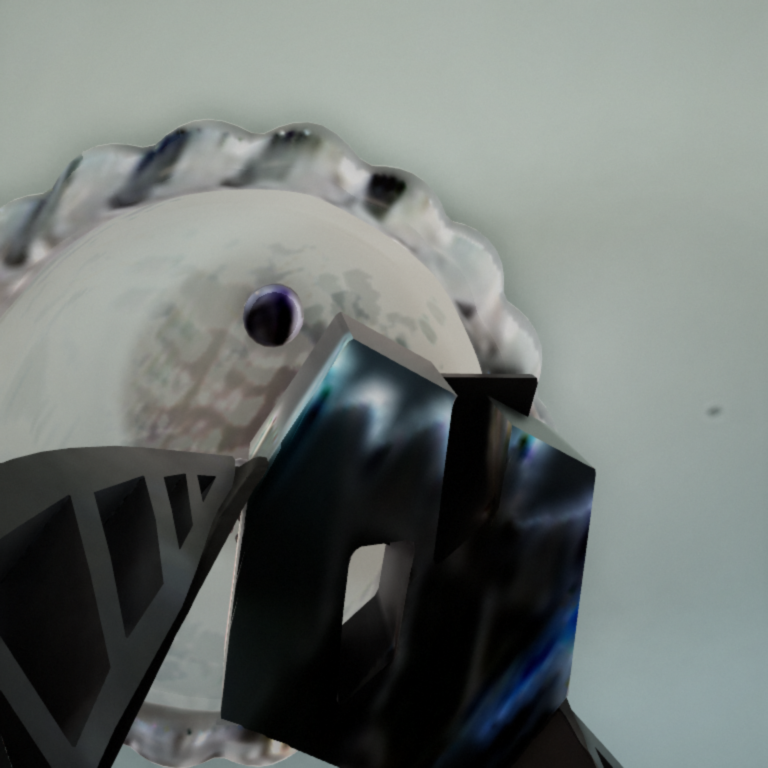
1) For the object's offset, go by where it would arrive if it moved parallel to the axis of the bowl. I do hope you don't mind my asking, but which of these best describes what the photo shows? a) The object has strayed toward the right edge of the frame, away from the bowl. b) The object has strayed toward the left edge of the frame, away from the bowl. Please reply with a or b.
a
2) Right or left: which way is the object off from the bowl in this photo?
It's off to the right.
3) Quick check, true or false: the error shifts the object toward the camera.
False
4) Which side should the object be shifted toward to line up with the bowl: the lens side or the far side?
the lens side
